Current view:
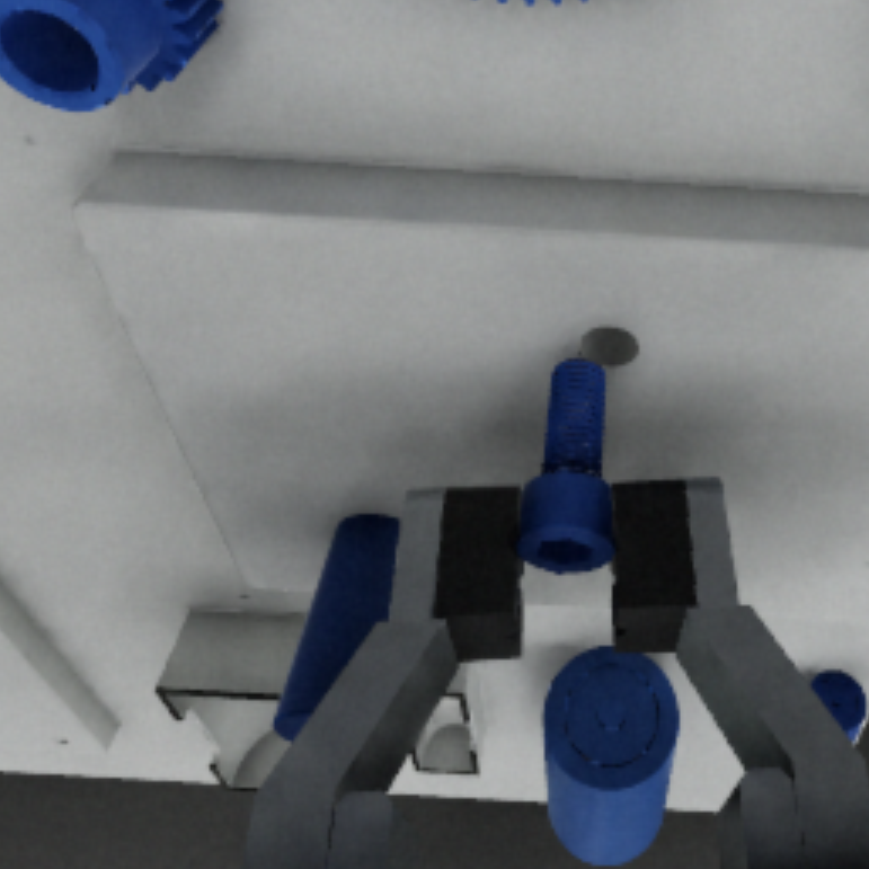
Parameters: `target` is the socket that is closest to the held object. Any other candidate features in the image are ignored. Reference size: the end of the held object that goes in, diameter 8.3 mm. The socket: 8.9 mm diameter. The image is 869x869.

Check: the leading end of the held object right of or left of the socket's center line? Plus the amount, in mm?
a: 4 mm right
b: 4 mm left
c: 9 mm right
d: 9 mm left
b

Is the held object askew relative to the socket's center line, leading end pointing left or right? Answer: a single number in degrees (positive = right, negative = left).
-2

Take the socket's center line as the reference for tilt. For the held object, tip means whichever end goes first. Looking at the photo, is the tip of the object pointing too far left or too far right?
It's pointing too far left.

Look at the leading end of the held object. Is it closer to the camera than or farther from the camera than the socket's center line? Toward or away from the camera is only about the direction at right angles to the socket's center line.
farther

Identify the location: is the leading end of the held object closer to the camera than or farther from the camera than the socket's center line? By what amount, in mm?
farther, 3 mm

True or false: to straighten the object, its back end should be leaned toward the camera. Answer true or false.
true

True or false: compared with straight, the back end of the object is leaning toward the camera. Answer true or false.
false
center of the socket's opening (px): (608,347)
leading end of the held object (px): (579,373)
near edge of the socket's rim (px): (611,327)
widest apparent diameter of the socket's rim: 59 px
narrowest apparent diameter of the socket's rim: 40 px
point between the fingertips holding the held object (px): (566,491)
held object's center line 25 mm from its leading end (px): (567,527)
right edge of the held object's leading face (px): (606,375)
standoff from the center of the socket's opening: 3 mm
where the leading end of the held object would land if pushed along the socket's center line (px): (580,356)
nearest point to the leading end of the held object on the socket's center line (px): (607,364)
